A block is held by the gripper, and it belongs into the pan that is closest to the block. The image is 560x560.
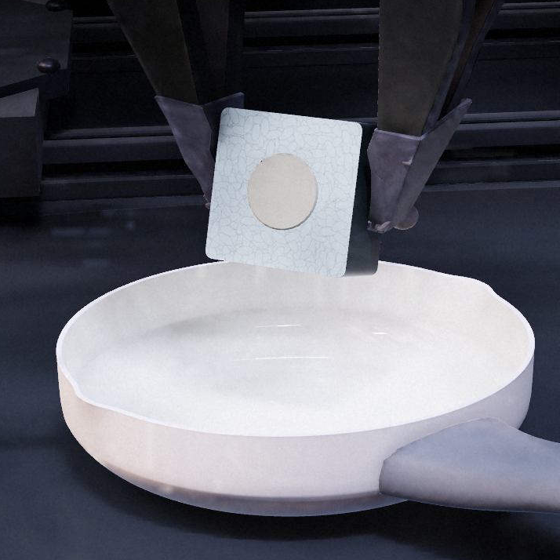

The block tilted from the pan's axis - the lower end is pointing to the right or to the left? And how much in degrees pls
Left, 7 degrees
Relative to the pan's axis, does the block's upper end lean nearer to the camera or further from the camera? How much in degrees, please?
Further, 16 degrees
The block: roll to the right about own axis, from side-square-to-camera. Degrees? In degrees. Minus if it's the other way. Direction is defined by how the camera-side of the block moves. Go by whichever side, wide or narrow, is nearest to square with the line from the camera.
-23
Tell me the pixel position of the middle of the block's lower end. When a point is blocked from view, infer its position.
x=290, y=267
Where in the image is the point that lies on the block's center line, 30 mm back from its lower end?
x=305, y=144
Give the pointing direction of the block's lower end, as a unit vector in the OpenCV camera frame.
[-0.12, 0.99, 0.08]
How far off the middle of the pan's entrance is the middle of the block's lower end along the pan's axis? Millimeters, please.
18 mm
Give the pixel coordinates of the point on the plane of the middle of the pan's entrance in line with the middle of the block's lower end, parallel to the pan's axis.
x=291, y=337
